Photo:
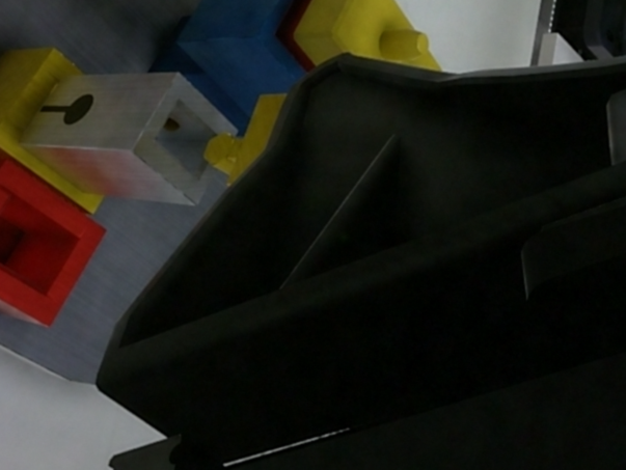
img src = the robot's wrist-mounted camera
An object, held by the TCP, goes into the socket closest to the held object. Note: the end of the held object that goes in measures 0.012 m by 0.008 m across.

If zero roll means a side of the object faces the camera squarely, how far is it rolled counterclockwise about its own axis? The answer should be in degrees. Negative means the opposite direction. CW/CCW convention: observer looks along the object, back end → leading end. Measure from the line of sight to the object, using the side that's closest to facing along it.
-22.2

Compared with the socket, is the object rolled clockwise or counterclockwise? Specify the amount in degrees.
10.5 deg counterclockwise

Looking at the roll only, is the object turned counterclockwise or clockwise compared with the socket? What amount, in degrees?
10.5 deg counterclockwise

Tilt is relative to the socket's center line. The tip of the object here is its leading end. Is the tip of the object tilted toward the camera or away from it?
away

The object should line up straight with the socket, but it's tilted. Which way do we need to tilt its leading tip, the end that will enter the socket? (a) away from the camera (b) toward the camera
b

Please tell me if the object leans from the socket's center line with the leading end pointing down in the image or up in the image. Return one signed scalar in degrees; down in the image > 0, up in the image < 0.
0.9

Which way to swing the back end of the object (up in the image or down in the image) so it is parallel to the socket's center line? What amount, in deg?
0.9 deg down

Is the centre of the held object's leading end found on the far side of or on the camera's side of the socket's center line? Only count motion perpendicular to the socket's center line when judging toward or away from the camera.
far side

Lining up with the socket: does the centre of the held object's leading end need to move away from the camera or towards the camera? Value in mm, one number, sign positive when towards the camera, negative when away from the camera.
8.3
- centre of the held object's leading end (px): (226, 158)
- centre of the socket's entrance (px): (188, 139)
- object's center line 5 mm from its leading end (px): (239, 159)
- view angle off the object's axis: 35.8 deg
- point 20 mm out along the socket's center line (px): (252, 142)
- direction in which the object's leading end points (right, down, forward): [-0.73, -0.01, 0.68]
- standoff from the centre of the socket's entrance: 3.3 mm
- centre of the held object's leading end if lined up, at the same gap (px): (198, 140)
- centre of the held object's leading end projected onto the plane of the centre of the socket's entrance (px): (216, 158)
